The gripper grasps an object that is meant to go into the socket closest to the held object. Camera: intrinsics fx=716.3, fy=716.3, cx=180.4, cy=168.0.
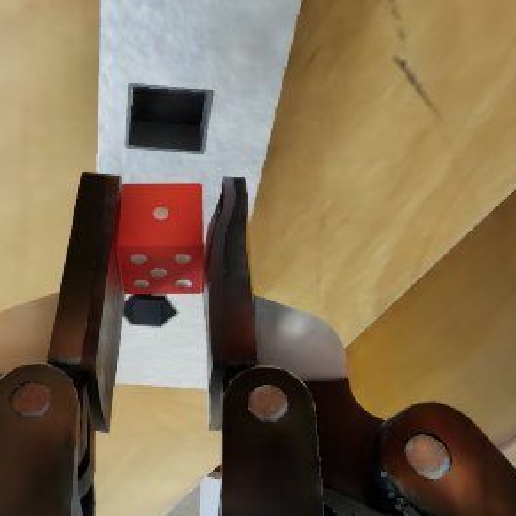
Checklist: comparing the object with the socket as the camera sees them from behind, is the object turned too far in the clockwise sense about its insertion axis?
No
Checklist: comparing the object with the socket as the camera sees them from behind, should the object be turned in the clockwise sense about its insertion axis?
Yes
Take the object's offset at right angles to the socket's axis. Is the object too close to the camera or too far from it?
Too far
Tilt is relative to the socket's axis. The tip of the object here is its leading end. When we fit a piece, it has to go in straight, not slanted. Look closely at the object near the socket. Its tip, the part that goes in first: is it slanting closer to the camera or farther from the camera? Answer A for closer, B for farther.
A
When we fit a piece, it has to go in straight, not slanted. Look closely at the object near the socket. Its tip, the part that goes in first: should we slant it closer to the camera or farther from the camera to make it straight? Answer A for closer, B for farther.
B
